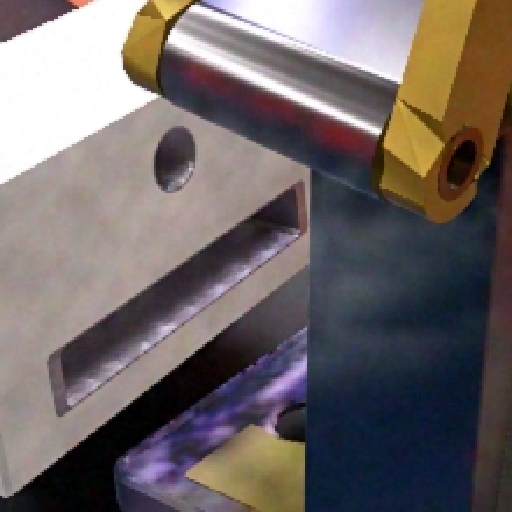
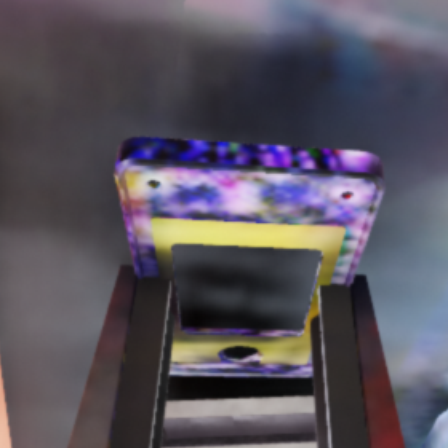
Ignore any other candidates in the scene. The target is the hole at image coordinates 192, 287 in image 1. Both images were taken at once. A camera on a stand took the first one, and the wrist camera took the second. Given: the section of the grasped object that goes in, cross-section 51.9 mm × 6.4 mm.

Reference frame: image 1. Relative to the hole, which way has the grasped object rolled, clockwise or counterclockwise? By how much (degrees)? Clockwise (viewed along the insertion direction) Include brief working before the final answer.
Across its leading end, its midline runs from [223, 381] to [227, 418]
Matched to the hole, that would run from [222, 381] to [227, 417]
So it's rolled about 1° clockwise
So: clockwise, 1 degree
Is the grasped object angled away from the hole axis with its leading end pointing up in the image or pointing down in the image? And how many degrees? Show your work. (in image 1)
Leading end at [225, 399]
10 mm back along its center line: [275, 419]
If it were straight, that would be at [278, 418]
The difference has a component of 2.1 px down in the image
At about 6.97 px/mm, that's 2.1 / 6.97 = 0.3 mm
Its tail end leans asin(0.3 / 10) = 2° that way, so its leading end points up in the image
So: up, 2 degrees
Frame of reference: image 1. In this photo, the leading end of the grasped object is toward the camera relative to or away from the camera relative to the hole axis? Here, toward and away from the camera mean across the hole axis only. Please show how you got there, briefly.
Image 1: leading end at [225, 399], hole at [192, 287]
Image 2: leading end at [239, 368], hole at [246, 430]
Let g be the gap along the axis, d the offset away from image 1's camera, and s the offset downward in image 1
s ≈ 14.3 mm
In image 1 it looks 9.6 mm out along the axis: 0.8 g + 0.59 d - 0.02 s = 9.6
In image 2 it looks 0.4 mm across the axis (right is positive): -0.69 d + 0.72 s = 0.4
Solving: g = 1.8 mm, d = 14.3 mm
So: away
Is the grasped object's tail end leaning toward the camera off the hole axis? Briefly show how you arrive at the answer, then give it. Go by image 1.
If it were straight, the grasped object would be seen about 56° from end-on
It's seen about 52° from end-on
Its tail end leans 56 - 52 = 4° toward the camera, so its leading end points away from the camera
So: yes
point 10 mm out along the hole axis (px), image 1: [246, 302]
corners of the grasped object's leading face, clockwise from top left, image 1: [105, 463], [323, 312], [326, 346], [111, 502]
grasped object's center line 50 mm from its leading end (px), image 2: [244, 293]
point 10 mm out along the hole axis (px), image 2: [244, 419]
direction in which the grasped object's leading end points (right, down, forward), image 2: [-0.14, 0.50, 0.85]
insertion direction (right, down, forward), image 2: [-0.06, 0.52, 0.85]
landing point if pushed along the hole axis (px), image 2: [239, 370]
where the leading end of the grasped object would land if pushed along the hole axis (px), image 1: [216, 396]
